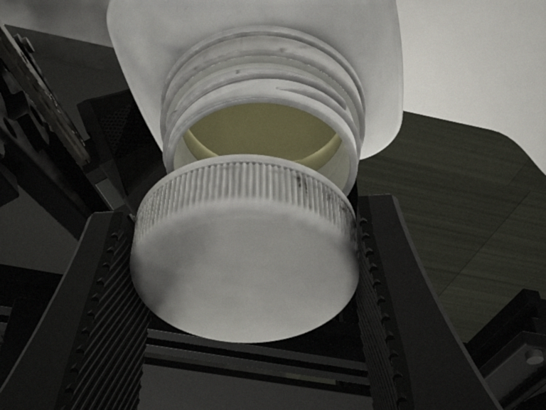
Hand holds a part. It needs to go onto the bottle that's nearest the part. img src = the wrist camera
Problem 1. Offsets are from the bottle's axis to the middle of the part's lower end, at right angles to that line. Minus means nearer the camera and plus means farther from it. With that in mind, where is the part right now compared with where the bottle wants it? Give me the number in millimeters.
+6.4 mm

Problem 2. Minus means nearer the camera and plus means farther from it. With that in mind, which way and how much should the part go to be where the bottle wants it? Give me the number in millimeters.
-6.4 mm

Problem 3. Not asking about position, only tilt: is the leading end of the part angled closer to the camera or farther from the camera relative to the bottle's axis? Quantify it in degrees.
farther, 1.6 degrees

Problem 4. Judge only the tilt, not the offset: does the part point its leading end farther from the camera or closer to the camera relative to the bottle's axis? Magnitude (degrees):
farther, 1.6 degrees

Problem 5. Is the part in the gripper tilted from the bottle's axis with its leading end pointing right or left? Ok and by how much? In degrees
left, 0.8 degrees
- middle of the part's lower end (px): (246, 234)
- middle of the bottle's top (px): (261, 172)
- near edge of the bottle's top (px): (265, 95)
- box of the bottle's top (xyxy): [165, 96, 358, 233]
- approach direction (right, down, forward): [0.01, -0.75, 0.66]
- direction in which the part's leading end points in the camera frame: [-0.01, -0.73, 0.68]

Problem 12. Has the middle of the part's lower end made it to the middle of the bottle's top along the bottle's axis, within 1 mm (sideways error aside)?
no
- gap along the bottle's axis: 9.6 mm
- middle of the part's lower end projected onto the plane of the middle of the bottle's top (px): (248, 195)
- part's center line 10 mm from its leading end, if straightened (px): (244, 279)
